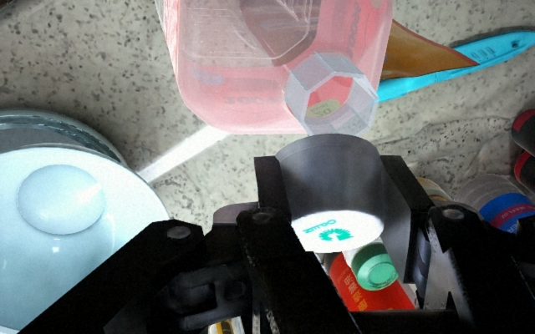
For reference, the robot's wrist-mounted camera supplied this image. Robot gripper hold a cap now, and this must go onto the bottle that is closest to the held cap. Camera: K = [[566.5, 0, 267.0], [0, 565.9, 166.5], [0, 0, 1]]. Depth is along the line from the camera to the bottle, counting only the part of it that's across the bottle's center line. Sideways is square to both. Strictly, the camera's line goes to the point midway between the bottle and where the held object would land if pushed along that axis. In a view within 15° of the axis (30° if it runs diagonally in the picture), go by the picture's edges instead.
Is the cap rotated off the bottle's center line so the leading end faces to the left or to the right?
Right

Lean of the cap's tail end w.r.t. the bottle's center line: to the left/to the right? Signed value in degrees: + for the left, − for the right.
25

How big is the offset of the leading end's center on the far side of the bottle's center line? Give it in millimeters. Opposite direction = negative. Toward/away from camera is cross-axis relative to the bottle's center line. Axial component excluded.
1.6

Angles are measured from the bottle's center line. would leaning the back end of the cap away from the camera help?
no

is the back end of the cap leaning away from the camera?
yes
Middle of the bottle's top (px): (339, 110)
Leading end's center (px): (324, 163)
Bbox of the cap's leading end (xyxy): [270, 132, 379, 188]
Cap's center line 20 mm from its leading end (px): (331, 223)
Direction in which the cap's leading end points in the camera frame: [-0.04, -0.86, 0.51]
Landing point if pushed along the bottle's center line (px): (308, 139)
